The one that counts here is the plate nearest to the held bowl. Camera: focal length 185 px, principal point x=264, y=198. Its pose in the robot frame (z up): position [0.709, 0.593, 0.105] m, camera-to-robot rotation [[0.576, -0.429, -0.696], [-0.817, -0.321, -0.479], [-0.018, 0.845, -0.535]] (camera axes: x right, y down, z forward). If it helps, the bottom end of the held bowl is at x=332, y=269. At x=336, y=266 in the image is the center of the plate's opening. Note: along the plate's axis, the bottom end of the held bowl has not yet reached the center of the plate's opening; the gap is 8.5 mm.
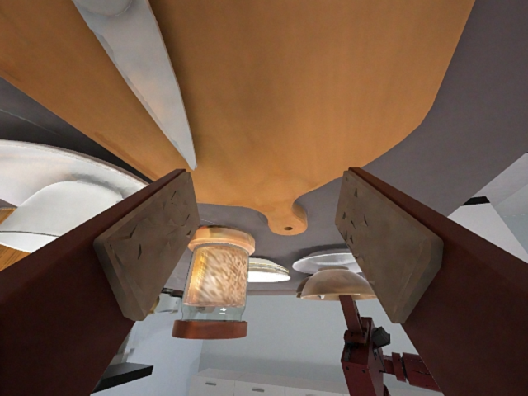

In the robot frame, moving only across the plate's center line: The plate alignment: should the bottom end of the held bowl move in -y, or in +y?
-y
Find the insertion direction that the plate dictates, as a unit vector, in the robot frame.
[0.00, 0.00, -1.00]
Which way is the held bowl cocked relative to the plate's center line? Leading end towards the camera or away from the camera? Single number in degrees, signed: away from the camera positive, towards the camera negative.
0
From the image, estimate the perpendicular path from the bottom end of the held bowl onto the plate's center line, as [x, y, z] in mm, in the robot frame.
[-0.2, -15.0, 0.0]
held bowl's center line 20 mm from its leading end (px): x=334, y=280
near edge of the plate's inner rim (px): x=335, y=254
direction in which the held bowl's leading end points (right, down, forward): [0.02, -0.84, 0.54]
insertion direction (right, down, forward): [0.02, -0.84, 0.54]
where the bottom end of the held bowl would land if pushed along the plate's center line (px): x=332, y=265
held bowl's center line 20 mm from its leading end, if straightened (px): x=334, y=280
